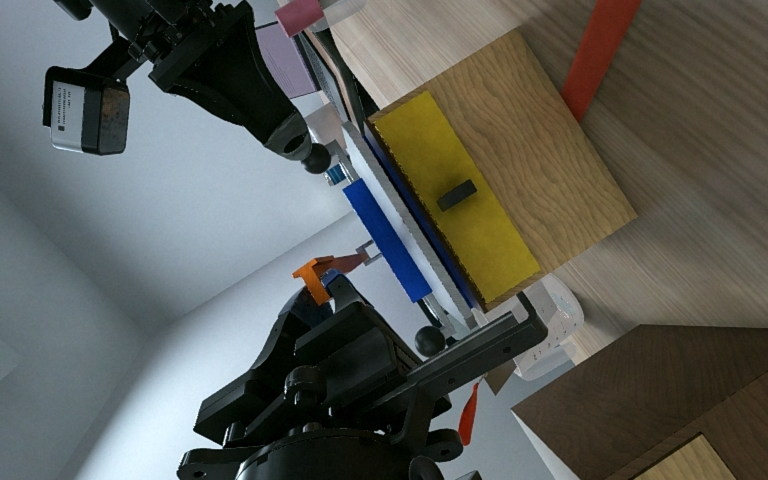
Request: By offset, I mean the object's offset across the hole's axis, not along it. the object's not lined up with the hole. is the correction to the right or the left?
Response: to the right

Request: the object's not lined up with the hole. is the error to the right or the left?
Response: to the left

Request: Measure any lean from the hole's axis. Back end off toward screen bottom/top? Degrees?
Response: Toward screen bottom, 3°

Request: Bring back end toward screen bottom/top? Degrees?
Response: Toward screen top, 3°

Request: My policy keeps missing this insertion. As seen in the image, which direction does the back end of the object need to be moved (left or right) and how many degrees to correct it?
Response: Right, 15 degrees

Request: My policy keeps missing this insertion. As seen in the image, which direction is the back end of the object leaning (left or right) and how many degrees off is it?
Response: Left, 15 degrees

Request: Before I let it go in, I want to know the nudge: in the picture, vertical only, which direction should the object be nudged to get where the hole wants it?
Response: Up

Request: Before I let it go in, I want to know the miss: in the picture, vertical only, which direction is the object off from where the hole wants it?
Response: Down
